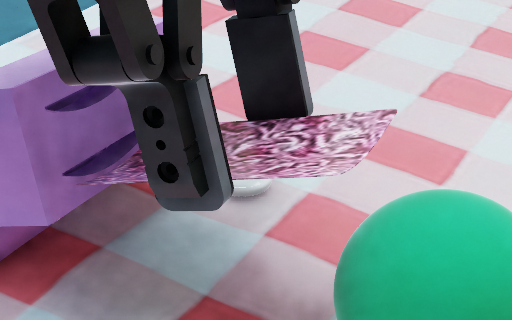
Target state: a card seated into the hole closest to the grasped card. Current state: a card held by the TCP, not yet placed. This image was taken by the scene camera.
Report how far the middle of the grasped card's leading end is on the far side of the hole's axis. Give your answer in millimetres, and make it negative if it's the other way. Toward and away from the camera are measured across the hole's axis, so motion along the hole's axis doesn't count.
1

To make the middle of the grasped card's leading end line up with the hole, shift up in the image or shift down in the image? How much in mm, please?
3 mm up

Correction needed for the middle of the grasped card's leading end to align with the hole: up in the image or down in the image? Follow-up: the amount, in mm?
3 mm up

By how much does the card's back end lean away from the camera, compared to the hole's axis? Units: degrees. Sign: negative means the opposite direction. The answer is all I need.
0.6

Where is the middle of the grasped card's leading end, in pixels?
(122, 158)

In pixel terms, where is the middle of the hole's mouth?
(117, 150)

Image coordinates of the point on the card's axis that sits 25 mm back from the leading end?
(188, 154)

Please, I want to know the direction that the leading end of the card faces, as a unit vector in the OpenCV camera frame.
[-0.89, 0.05, 0.46]

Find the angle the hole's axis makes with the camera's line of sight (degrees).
54.4

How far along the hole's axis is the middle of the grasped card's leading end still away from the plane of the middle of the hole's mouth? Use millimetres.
1 mm

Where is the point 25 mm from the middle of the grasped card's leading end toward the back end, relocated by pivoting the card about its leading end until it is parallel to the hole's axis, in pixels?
(187, 155)

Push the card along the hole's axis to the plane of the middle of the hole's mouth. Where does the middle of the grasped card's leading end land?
(119, 158)
